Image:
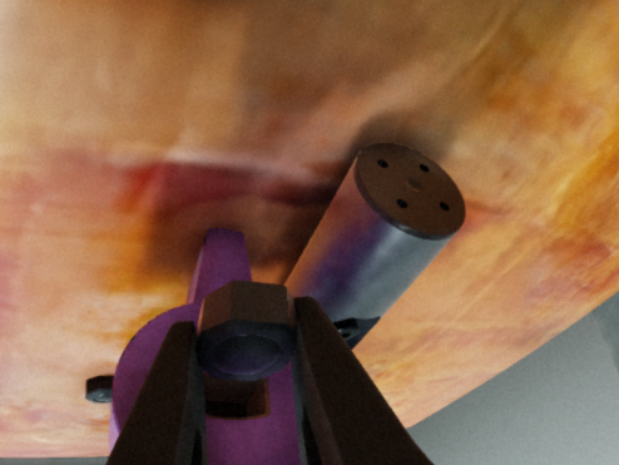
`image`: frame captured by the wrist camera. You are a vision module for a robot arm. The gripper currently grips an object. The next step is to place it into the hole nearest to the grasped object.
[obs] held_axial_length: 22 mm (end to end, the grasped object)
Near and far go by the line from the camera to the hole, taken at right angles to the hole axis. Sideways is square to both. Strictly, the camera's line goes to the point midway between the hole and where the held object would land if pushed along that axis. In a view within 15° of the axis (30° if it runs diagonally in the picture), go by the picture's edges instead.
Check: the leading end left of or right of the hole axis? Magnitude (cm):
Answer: 0.20 cm left
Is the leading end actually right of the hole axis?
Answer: no
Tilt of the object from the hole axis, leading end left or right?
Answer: right
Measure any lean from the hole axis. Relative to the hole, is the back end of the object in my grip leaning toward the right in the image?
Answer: No
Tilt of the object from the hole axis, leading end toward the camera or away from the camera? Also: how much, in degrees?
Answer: 6° away
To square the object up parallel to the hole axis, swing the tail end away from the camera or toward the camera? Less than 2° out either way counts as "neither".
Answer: away
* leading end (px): [234, 363]
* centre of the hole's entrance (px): [226, 397]
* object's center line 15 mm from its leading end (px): [250, 325]
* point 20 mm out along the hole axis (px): [255, 352]
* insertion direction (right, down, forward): [-0.27, 0.54, 0.80]
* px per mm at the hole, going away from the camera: 4.7
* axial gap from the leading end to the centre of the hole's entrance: 1.41 cm
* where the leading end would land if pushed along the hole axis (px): [216, 393]
